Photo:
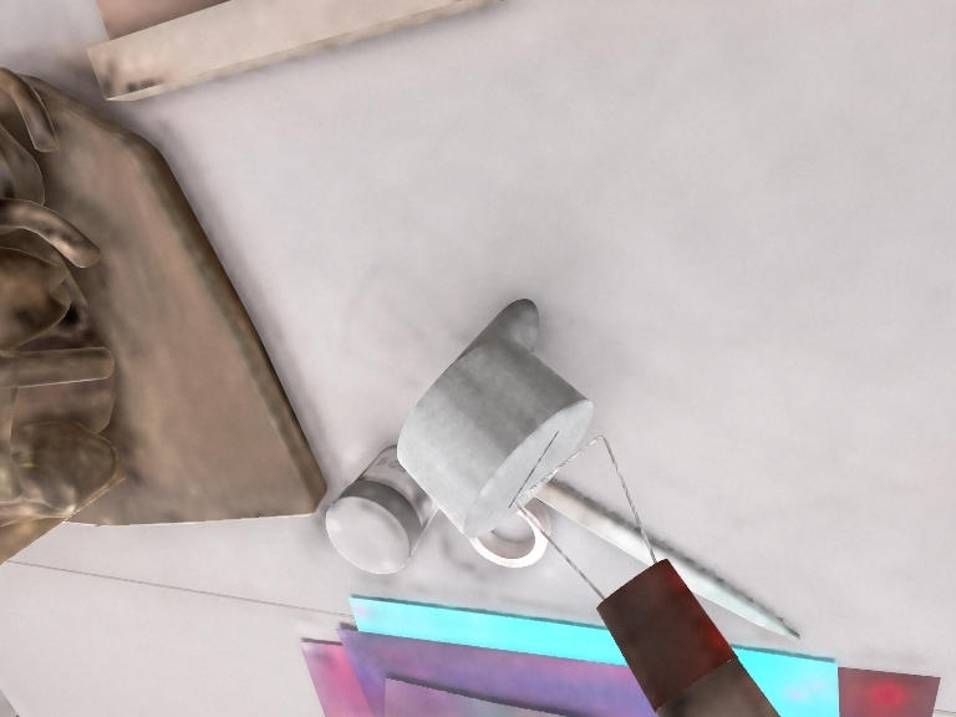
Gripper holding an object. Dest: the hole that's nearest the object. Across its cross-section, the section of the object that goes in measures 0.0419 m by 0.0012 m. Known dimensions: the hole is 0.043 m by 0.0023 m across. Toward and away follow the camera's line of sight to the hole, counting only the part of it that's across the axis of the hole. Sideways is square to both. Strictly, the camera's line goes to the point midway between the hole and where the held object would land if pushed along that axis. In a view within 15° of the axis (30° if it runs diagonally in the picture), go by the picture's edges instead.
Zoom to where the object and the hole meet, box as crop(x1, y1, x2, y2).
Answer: crop(320, 217, 820, 717)
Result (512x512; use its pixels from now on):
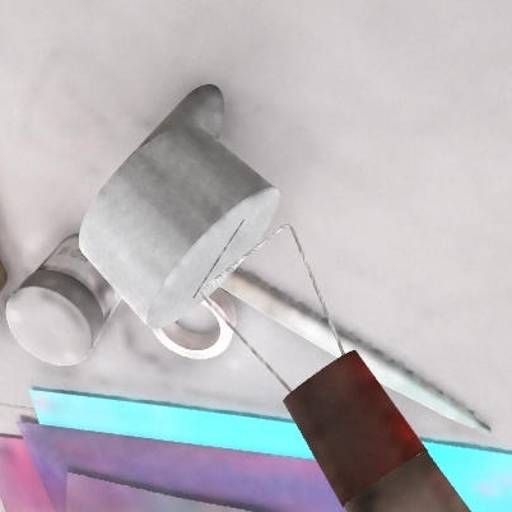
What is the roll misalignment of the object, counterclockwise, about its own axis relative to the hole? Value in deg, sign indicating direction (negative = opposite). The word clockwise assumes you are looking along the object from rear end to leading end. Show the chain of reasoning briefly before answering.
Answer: Across its leading end, its midline runs from (199, 289) to (287, 222)
Matched to the hole, that would run from (218, 293) to (269, 215)
So it's rolled about 30° clockwise
Final answer: -30
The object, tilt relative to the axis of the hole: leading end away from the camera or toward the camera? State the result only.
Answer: away
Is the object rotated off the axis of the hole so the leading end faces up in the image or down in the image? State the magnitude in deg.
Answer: up, 13°
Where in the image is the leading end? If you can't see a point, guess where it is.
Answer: (242, 256)
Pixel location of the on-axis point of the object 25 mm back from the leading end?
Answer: (278, 312)
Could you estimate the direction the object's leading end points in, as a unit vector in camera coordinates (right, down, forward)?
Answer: [-0.38, -0.61, 0.70]
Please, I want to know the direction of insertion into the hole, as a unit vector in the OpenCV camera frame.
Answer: [-0.67, -0.60, 0.43]
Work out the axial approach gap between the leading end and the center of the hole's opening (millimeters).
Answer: 6.1 mm
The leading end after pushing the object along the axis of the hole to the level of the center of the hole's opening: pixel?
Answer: (230, 244)
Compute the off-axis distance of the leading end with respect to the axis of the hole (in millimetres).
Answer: 7.8 mm
